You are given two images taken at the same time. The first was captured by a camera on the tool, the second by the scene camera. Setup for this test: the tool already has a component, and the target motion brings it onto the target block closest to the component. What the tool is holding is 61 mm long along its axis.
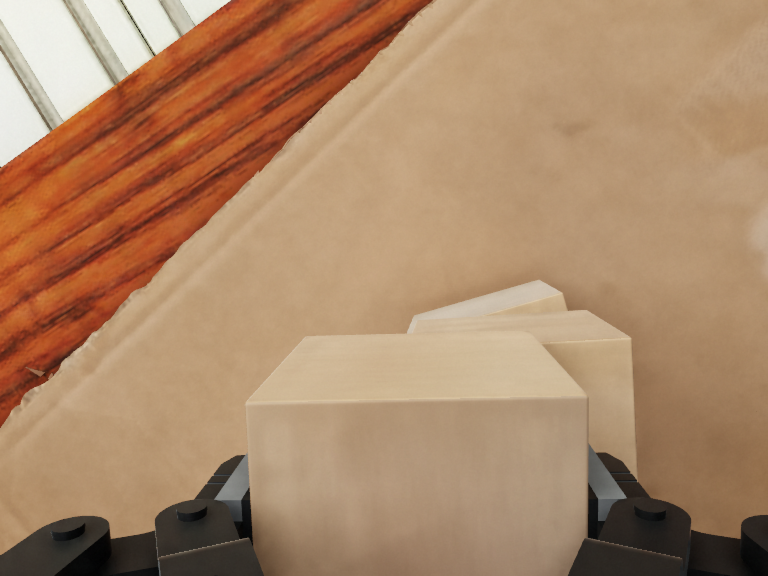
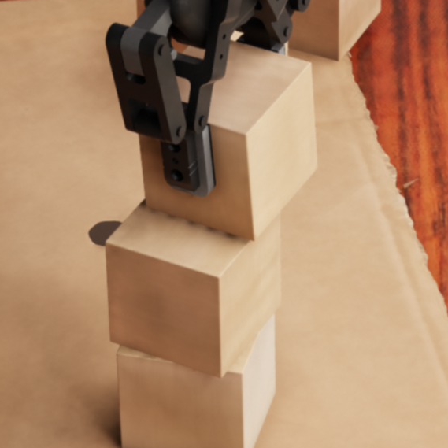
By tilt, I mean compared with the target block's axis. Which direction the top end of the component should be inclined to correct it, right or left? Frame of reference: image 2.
It should be inclined to the right.
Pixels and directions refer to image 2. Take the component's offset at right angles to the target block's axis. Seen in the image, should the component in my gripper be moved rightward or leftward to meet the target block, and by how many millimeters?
Leftward, 18.2 mm
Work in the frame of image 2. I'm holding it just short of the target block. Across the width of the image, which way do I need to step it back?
To the left.
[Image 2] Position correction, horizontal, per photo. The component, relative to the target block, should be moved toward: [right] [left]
Left
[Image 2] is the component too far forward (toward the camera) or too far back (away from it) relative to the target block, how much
too far back, 21.3 mm
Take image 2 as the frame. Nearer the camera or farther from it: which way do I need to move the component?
Nearer the camera.
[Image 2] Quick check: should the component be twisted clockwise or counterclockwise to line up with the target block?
counterclockwise
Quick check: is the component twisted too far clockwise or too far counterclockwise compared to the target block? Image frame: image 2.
clockwise
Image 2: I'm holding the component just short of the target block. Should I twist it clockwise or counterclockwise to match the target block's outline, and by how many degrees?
Counterclockwise, 2.4 degrees.
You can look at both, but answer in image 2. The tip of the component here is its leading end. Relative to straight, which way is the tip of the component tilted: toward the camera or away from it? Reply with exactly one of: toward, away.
away
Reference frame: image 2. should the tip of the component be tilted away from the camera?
no
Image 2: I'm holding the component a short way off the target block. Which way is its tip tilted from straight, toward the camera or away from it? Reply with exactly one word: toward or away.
away
